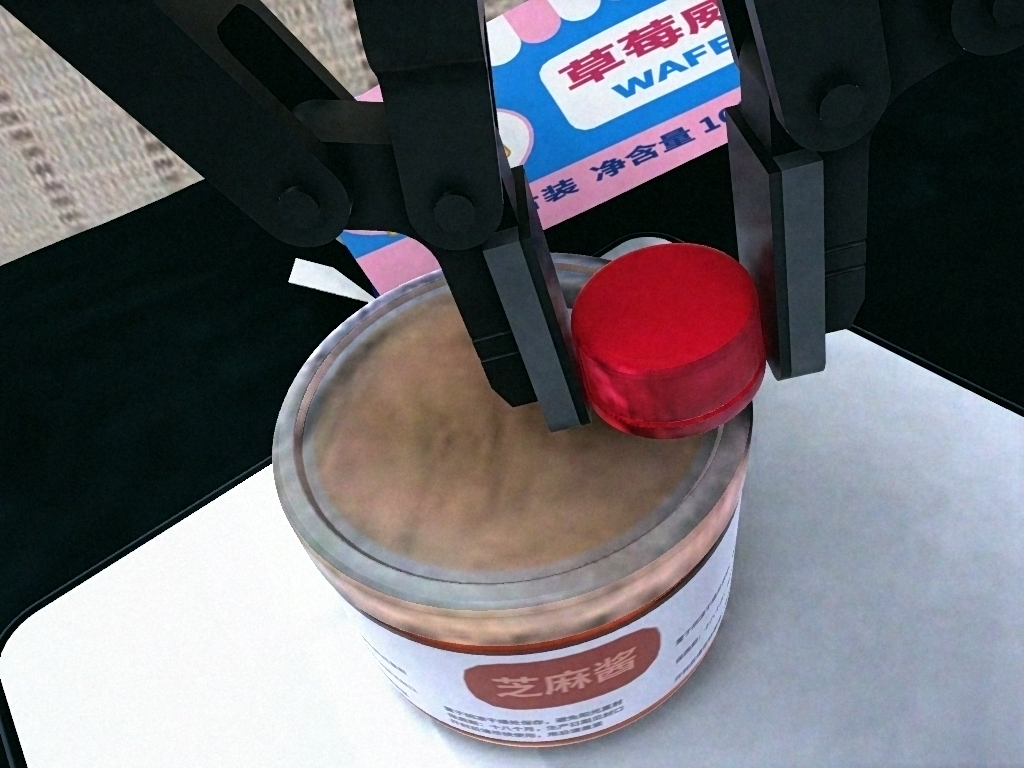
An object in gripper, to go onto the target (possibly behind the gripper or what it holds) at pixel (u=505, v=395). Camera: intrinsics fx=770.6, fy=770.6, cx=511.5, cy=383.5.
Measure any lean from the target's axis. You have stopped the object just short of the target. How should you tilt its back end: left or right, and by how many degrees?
Right, 8°
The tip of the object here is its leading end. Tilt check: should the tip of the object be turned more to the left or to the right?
left
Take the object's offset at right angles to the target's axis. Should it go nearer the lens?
No
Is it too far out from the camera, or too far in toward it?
Too far in toward the camera, 3.7 mm.
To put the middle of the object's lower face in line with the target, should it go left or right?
left
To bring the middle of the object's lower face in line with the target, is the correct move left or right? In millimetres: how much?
29.2 mm left
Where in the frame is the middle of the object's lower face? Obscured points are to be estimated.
(672, 367)
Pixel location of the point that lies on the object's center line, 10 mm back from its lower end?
(664, 324)
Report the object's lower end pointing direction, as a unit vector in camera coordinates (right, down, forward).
[0.28, 0.67, 0.69]
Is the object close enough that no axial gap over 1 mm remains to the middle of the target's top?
no
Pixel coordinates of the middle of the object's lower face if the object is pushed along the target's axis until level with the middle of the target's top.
(672, 394)
